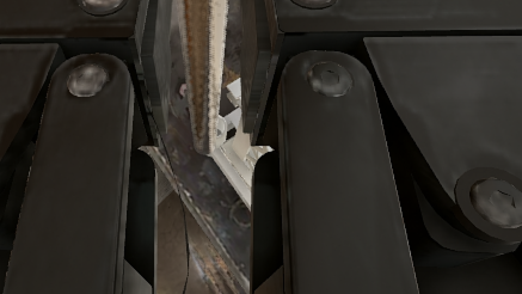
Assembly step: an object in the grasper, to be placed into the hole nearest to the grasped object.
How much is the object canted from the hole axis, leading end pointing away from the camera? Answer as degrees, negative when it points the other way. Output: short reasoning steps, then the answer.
If it were straight, the object would be seen about 16° from end-on
It's seen about 15° from end-on
Its top leans 16 - 15 = 1° towards the camera, so its leading end points away from the camera
Answer: 1
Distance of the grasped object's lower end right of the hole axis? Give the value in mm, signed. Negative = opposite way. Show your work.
Leading end at [204, 144], hole at [213, 126]
Gap along the axis ≈ 13.3 mm
Pushed straight in, it lands at [204, 149]
Its miss has a component of 8.7 px left
Scale that way ≈ 1.36 px/mm
Offset = 8.7 / 1.36 = 6.4 mm
Answer: -6.4
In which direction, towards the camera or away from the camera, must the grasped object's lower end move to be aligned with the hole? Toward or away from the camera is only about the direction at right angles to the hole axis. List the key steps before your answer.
Leading end at [204, 144], hole at [213, 126]
Gap along the axis ≈ 13.3 mm
Pushed straight in, it lands at [204, 149]
Its miss has a component of 22.5 px towards the camera
Scale that way ≈ 1.3 px/mm
Offset = 22.5 / 1.3 = 17.3 mm
Answer: Away
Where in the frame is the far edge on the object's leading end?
[204, 133]
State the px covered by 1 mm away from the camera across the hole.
1.3
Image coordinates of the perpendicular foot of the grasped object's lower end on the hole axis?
[213, 120]
